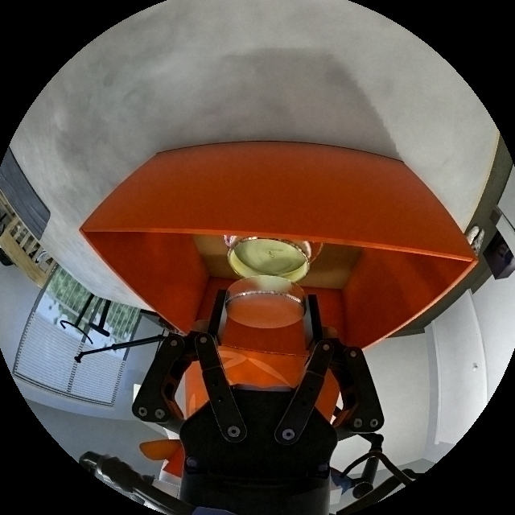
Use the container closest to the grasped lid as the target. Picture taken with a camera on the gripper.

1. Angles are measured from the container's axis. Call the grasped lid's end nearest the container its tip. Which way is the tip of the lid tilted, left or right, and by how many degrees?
Left, 6 degrees

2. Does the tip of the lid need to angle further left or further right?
Further right

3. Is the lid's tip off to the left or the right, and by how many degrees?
The left, 6°

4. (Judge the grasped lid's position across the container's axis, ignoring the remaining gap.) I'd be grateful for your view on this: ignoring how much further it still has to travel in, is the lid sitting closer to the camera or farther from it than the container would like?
farther

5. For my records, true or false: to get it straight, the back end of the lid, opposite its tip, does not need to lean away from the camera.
False
